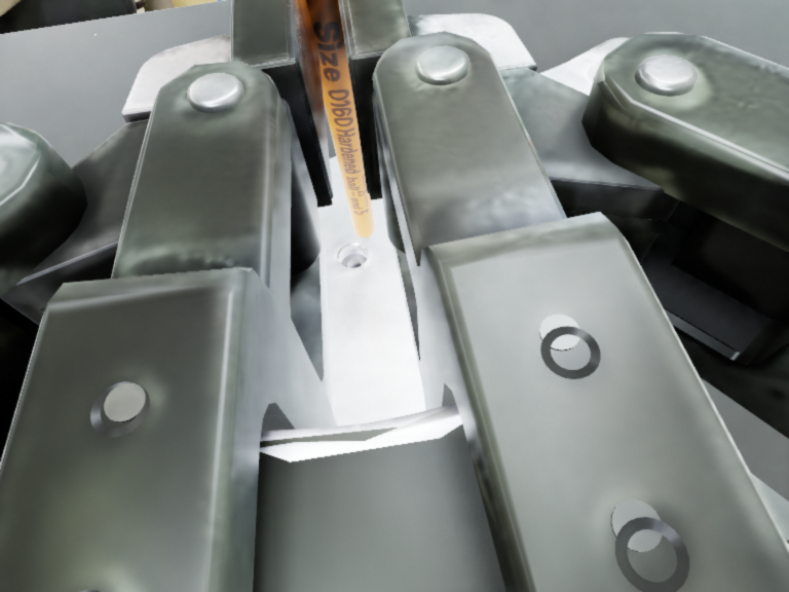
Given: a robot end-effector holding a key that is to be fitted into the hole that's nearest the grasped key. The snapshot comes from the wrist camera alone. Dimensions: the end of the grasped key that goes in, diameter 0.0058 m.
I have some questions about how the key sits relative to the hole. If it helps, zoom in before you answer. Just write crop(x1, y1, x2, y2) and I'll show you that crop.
crop(290, 170, 440, 320)
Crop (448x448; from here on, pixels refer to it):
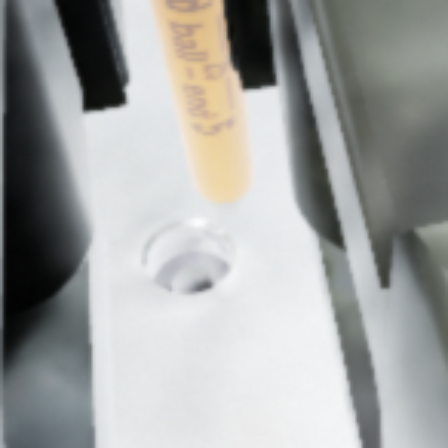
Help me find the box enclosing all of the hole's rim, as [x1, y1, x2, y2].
[145, 222, 231, 291]
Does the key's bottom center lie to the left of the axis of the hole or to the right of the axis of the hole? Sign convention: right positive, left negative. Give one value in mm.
6
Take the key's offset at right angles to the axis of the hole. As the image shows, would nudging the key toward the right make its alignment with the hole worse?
Yes
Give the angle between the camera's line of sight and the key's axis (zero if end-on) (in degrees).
19°
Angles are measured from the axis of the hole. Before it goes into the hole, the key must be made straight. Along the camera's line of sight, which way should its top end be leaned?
Away from the camera
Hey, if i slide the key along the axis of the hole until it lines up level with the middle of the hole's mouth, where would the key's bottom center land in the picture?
(238, 272)
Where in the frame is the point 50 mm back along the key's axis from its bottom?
(198, 37)
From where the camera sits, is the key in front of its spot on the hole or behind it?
in front
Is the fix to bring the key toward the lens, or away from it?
Away from the lens, 4 mm.
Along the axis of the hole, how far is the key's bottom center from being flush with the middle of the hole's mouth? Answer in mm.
15 mm
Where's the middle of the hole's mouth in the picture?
(188, 256)
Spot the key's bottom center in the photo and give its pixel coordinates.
(228, 203)
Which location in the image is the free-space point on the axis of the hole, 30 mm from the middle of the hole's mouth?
(159, 104)
